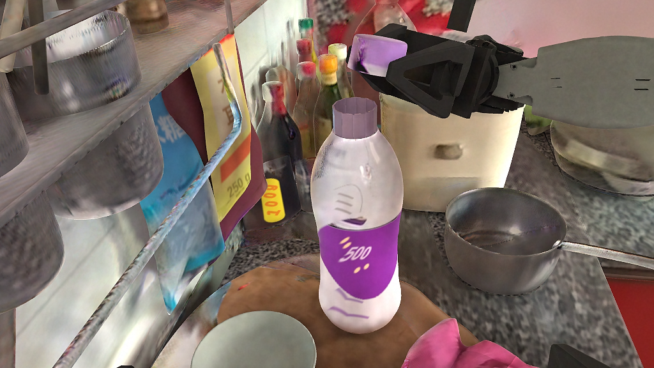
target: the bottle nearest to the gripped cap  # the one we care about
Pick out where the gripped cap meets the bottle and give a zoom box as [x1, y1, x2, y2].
[320, 0, 490, 170]
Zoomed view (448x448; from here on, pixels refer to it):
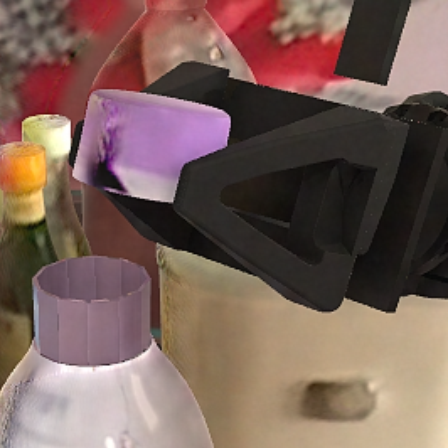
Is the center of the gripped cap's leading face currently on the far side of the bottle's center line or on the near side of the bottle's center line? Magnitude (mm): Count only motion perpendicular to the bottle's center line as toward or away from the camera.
near side, 21 mm
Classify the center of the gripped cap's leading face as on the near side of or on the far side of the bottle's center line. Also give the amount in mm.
near side, 21 mm
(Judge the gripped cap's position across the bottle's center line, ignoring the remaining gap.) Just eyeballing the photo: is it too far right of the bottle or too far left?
It's too far right.
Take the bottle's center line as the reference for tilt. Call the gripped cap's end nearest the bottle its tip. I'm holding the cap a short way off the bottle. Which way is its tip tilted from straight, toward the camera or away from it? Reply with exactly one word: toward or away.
toward
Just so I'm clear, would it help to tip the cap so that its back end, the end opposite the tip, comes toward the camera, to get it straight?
Yes
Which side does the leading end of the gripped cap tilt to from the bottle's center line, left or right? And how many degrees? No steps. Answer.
left, 11.0°
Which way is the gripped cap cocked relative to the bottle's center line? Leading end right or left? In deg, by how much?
left, 11.0°
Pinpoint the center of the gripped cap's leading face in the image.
[144, 188]
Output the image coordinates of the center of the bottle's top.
[91, 278]
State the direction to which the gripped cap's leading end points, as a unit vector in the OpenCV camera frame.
[-0.16, 0.92, 0.37]
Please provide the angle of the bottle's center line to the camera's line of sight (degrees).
66.9°
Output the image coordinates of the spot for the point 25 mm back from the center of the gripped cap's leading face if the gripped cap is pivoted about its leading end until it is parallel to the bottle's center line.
[145, 113]
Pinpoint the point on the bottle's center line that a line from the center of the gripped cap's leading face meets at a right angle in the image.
[89, 169]
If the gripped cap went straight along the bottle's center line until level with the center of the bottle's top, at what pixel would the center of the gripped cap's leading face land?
[143, 301]
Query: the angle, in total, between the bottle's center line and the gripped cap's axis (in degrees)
15.2°
